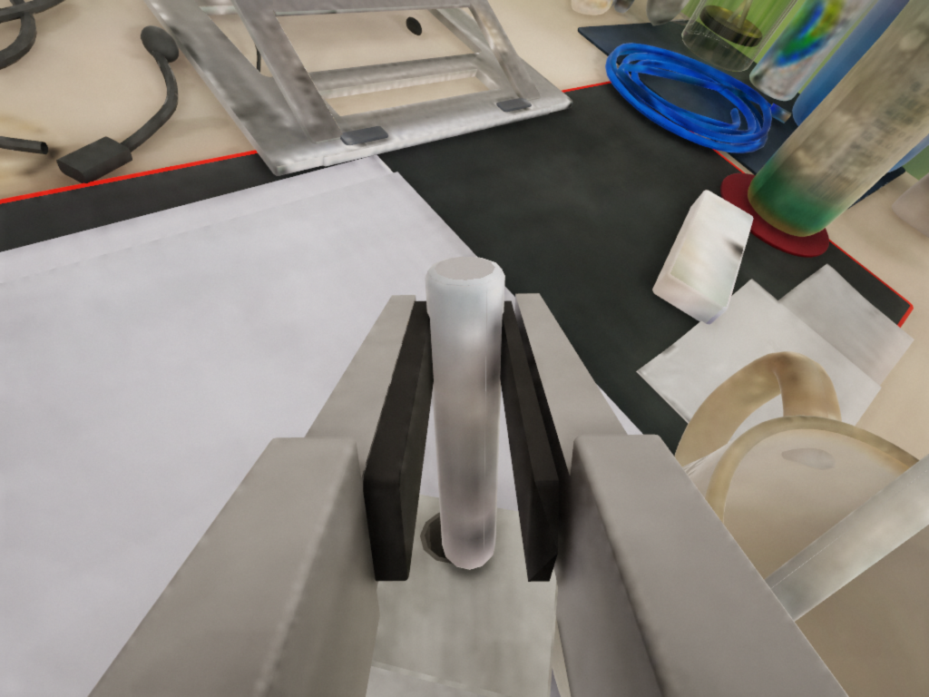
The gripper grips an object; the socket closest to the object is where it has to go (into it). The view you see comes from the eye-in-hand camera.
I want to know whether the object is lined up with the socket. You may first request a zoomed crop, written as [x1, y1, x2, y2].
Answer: [290, 367, 620, 697]
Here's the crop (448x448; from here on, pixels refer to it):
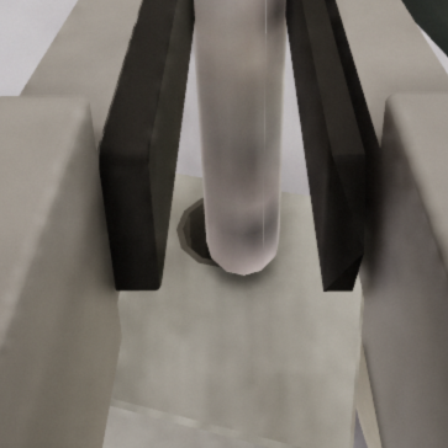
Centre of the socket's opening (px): (223, 228)
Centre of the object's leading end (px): (243, 245)
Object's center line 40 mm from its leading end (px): (240, 59)
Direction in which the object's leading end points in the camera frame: [0.01, 0.84, 0.54]
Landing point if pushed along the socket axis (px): (243, 266)

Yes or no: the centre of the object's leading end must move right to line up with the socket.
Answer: No

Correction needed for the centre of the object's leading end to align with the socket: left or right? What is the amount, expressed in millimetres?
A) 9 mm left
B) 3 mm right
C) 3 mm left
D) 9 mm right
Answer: C

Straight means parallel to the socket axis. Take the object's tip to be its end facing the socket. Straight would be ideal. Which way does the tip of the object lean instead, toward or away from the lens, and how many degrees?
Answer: Away from the lens, 7°

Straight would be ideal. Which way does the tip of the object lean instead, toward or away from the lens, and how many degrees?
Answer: Away from the lens, 7°

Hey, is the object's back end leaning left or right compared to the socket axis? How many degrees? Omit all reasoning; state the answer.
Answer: 0 deg

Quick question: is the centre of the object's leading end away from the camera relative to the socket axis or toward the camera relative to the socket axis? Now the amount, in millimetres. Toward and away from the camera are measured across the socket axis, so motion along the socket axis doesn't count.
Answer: Toward, 8 mm

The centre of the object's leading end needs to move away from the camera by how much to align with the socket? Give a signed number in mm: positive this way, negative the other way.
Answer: 8
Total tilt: 7 deg
